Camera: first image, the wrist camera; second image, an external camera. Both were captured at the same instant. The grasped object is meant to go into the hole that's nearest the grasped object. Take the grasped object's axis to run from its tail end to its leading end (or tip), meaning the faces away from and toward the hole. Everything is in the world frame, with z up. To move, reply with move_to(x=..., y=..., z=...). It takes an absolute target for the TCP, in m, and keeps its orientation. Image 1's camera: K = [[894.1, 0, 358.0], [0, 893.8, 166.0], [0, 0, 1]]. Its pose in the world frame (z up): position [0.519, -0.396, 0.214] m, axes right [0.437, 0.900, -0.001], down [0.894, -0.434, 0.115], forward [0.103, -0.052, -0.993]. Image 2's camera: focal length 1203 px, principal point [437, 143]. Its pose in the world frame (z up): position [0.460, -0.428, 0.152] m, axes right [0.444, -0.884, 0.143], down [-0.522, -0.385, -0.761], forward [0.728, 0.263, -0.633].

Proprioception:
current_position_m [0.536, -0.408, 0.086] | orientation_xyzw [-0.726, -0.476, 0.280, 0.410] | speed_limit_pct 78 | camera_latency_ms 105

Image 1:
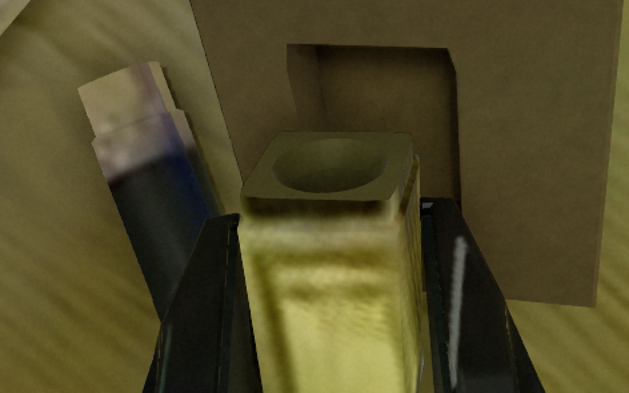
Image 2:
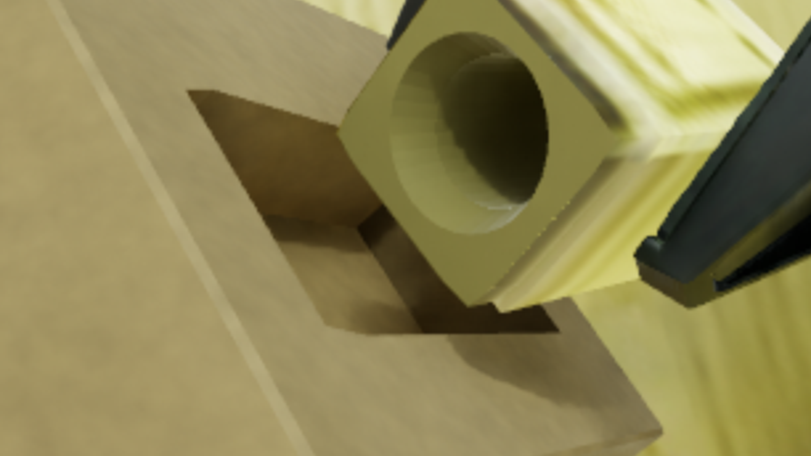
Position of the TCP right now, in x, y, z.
[0.536, -0.408, 0.086]
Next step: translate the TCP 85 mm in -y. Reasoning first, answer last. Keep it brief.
Now at [0.536, -0.408, 0.086]
Move by [0.000, -0.085, 0.000]
x: 0.536 + 0.000 = 0.536
y: -0.408 - 0.085 = -0.493
z: 0.086 + 0.000 = 0.086
=> move_to(x=0.536, y=-0.493, z=0.086)
